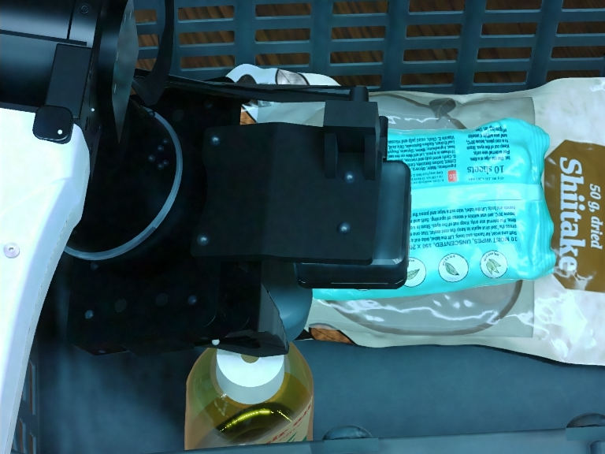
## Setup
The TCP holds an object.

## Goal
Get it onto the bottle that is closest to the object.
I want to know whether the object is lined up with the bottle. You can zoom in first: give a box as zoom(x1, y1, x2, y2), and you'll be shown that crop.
zoom(120, 184, 390, 454)
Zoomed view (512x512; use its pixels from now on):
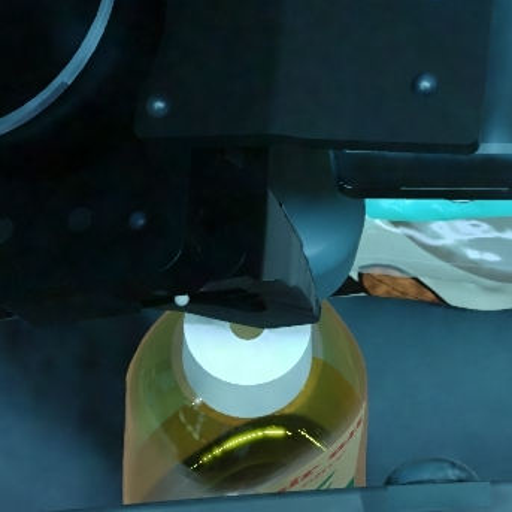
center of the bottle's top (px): (247, 322)
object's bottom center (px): (279, 238)
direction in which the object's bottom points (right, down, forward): [-0.11, 0.37, 0.92]
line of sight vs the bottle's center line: 19°
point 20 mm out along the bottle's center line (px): (247, 291)
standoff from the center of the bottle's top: 7.0 mm
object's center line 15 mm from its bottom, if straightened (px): (280, 214)
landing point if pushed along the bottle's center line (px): (279, 248)
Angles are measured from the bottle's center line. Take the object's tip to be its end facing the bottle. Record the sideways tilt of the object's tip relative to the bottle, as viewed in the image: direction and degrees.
Left, 5°
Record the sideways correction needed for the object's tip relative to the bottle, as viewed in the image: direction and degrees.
Right, 5°
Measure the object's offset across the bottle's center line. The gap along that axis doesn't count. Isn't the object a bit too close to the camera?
No
